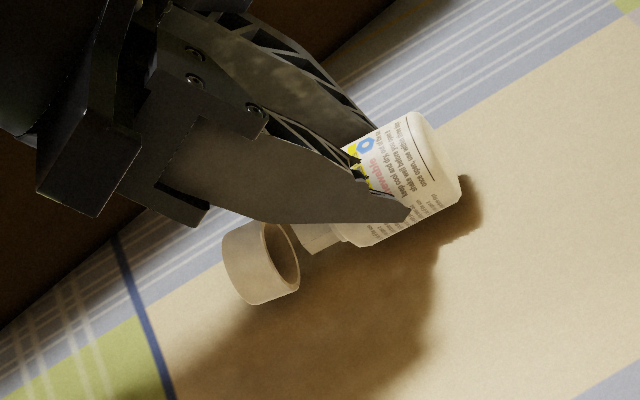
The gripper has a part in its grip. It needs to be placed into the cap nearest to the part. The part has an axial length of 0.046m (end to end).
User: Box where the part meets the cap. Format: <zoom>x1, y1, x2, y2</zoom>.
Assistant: <zoom>190, 60, 500, 370</zoom>
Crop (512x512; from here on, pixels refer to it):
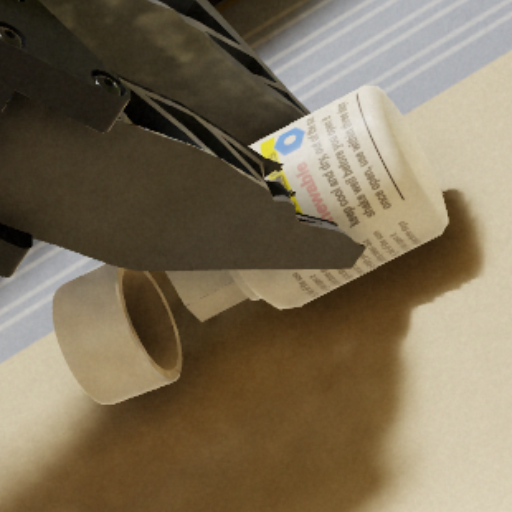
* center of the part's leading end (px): (179, 275)
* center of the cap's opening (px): (150, 318)
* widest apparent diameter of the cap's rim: 112 px
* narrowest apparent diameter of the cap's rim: 38 px
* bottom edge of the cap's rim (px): (172, 370)
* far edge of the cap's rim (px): (167, 310)
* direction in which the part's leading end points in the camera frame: [-0.87, 0.45, 0.20]
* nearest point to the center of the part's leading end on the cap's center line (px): (179, 306)
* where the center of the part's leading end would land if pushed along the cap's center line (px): (150, 287)
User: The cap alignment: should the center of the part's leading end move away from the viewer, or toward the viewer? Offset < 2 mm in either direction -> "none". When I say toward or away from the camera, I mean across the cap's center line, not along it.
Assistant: toward
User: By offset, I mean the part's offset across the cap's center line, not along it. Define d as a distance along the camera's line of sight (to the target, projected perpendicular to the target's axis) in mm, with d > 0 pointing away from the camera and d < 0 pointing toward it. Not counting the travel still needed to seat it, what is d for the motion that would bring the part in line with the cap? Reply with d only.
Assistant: -6.3
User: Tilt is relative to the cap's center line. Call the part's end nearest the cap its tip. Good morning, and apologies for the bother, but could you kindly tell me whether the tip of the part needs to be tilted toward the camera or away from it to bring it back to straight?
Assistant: Away
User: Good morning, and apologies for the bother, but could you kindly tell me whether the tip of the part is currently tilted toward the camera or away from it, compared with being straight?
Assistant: Toward
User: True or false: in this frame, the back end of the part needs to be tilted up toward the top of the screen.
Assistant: False
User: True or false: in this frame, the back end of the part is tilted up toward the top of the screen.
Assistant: True
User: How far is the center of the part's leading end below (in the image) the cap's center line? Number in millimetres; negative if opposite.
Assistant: -4.8
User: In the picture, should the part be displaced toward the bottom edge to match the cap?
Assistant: Yes
